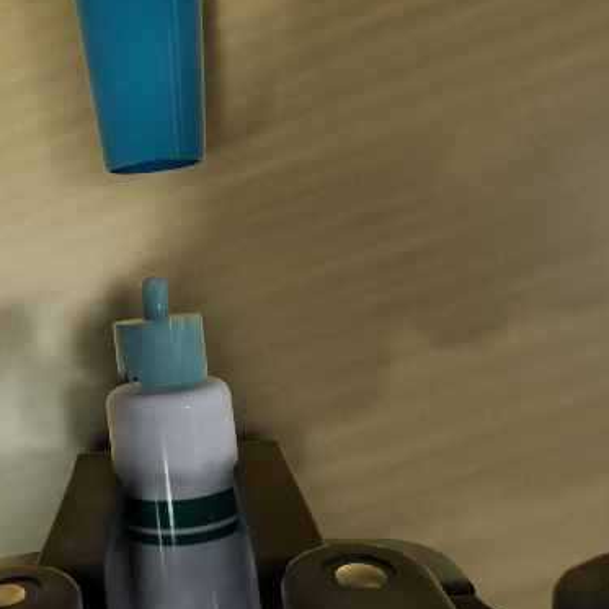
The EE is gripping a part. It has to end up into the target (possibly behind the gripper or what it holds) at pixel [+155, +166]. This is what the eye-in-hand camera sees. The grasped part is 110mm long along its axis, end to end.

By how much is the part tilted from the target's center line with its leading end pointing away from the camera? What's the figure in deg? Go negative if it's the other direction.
1
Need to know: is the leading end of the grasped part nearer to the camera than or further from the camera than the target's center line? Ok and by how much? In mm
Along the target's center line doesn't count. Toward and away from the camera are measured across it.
2.0 mm further
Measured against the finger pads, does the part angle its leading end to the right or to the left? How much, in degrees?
0 deg
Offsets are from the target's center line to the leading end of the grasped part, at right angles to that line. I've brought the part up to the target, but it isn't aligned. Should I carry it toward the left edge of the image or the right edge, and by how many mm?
The right edge, 1.9 mm
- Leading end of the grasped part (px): [151, 275]
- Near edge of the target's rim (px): [154, 160]
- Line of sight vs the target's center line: 83 deg
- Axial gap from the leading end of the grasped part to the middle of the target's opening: 14.0 mm
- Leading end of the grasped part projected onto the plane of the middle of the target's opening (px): [140, 170]
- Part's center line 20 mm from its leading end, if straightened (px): [167, 425]
